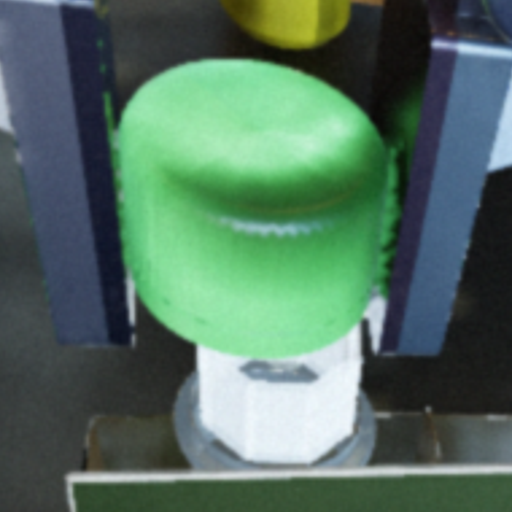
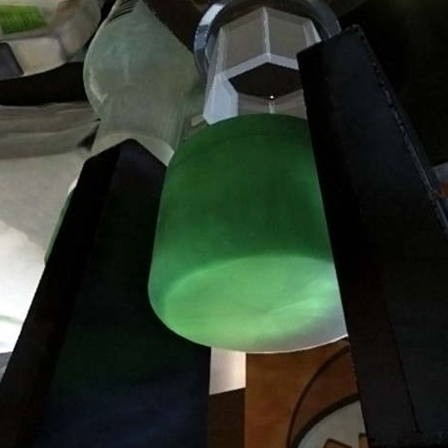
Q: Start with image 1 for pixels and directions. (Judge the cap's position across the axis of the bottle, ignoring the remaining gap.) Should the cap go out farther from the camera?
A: Yes

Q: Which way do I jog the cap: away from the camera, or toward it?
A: away

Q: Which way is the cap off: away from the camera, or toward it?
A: toward

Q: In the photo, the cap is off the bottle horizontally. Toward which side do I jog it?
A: The right side

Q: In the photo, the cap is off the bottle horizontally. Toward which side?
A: The left side
